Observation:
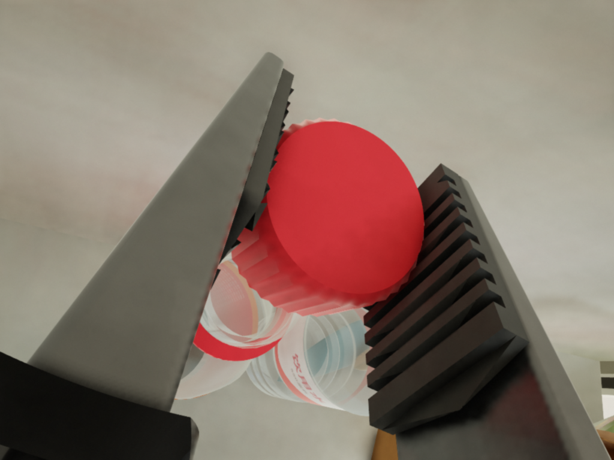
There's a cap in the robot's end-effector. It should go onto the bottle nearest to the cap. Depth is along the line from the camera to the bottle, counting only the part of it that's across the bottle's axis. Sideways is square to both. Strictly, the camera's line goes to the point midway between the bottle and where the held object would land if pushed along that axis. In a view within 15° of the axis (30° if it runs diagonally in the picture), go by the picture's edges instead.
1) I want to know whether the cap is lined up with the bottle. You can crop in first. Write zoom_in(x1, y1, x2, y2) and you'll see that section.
zoom_in(100, 120, 400, 420)
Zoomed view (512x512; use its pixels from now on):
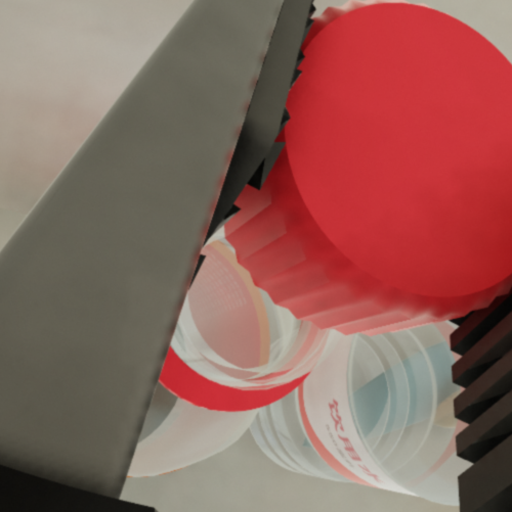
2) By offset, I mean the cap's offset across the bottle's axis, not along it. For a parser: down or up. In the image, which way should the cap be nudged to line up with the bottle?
down
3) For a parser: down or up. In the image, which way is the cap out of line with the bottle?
up
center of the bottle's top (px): [267, 290]
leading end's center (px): [350, 192]
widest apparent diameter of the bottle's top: 184 px
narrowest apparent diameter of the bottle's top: 172 px
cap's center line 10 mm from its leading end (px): [395, 164]
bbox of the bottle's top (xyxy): [175, 201, 350, 384]
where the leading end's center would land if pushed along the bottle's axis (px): [257, 246]
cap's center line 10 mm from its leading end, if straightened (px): [395, 165]
